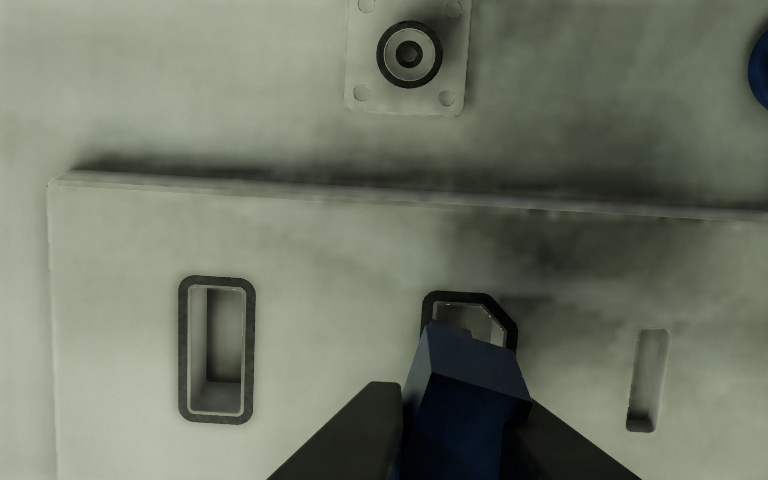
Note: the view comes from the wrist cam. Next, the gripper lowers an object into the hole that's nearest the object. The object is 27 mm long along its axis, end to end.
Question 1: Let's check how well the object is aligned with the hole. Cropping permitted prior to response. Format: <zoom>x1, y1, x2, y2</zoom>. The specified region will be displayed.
<zoom>270, 180, 570, 480</zoom>
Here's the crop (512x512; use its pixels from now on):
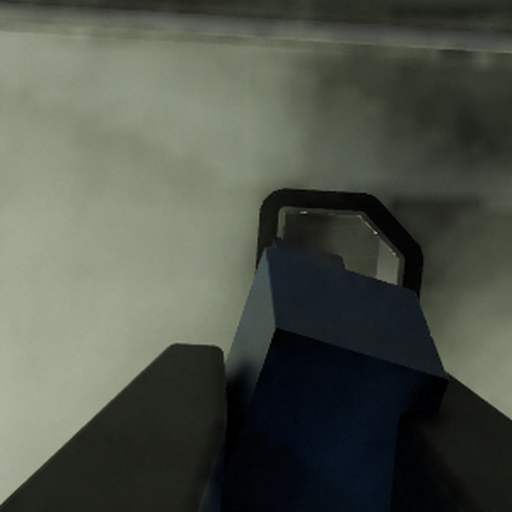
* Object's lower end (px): [289, 338]
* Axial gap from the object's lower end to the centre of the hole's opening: 2.4 mm
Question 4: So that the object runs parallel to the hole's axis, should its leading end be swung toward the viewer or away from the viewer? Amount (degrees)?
Toward, 1°
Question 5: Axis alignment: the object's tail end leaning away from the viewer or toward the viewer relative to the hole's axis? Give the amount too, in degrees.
Toward, 1°
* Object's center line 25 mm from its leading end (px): [311, 480]
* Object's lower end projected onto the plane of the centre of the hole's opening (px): [287, 327]
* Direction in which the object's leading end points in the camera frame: [0.00, -0.23, 0.97]
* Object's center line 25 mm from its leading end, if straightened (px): [310, 485]
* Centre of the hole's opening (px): [333, 317]
